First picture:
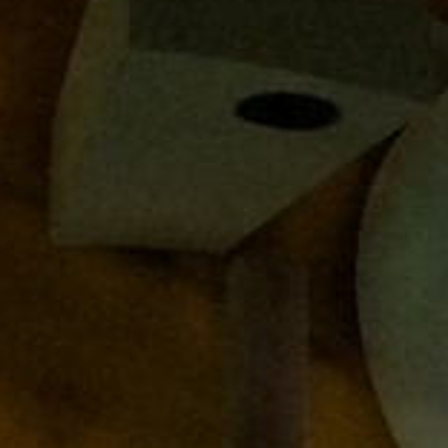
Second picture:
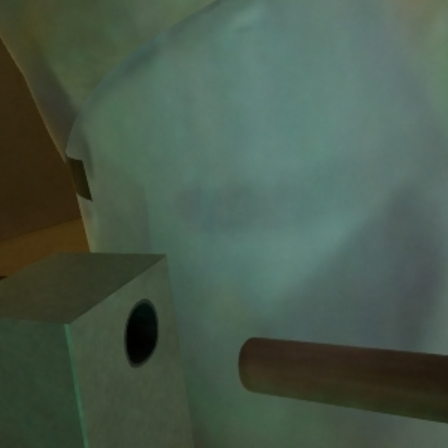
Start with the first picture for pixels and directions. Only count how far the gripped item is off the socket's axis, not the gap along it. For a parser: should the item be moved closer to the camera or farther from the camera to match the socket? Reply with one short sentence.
It should be moved closer to the camera.

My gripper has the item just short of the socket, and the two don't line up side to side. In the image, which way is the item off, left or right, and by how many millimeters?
Left, 3.0 mm
